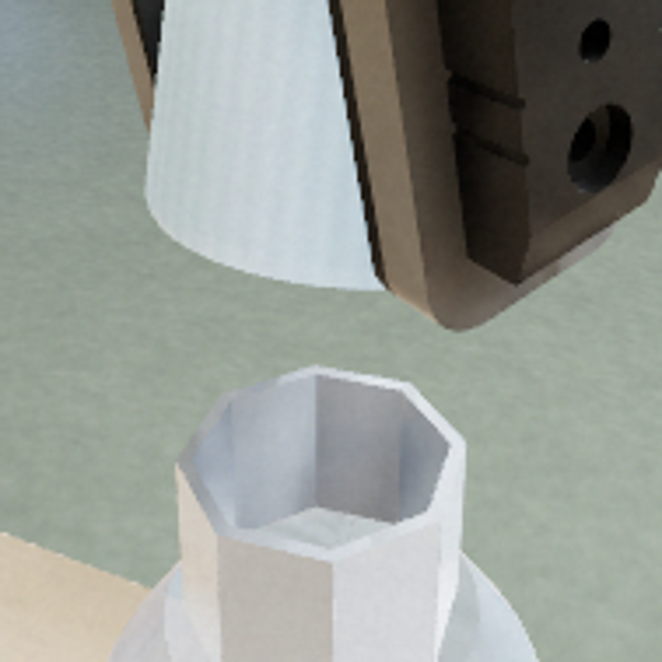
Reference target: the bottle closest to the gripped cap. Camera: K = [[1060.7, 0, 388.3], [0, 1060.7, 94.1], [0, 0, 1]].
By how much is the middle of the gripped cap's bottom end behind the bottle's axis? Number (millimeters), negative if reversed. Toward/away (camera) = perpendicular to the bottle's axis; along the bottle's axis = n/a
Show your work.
Leading end at [331, 211], bottle at [323, 451]
Gap along the axis ≈ 25.1 mm
Pushed straight on, it lands at [330, 433]
Its miss has a component of 17.7 px away from the viewer
Scale that way ≈ 6.62 px/mm
Offset = 17.7 / 6.62 = 2.7 mm
So: +2.7

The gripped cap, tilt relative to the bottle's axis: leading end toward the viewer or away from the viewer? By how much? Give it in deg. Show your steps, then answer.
If it were straight, the gripped cap would be seen about 63° from end-on
It's seen about 69° from end-on
Its upper end leans 69 - 63 = 6° away from the viewer, so its leading end points toward the viewer
So: 6° toward

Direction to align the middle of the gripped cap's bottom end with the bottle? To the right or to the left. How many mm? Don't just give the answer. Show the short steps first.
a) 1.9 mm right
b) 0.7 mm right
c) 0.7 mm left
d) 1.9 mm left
Leading end at [331, 211], bottle at [323, 451]
Gap along the axis ≈ 25.1 mm
Pushed straight on, it lands at [330, 433]
Its miss has a component of 6.8 px to the right
Scale that way ≈ 10.02 px/mm
Offset = 6.8 / 10.02 = 0.7 mm
So: c

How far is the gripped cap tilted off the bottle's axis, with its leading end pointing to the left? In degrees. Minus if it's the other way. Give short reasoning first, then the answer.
Leading end at [331, 211]
10 mm back along its center line: [343, 108]
If it were straight, that would be at [332, 111]
The difference has a component of 11.3 px to the right
At about 11.13 px/mm, that's 11.3 / 11.13 = 1.0 mm
Its upper end leans asin(1.0 / 10) = 6° that way, so its leading end points to the left
So: +6

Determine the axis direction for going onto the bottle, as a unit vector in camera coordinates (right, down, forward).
[-0.02, 0.93, 0.36]

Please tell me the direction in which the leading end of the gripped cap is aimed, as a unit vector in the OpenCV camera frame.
[-0.12, 0.96, 0.25]

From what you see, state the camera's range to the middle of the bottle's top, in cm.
11.1 cm

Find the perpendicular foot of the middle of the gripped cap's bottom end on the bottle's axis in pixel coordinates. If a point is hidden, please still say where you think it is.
[324, 225]
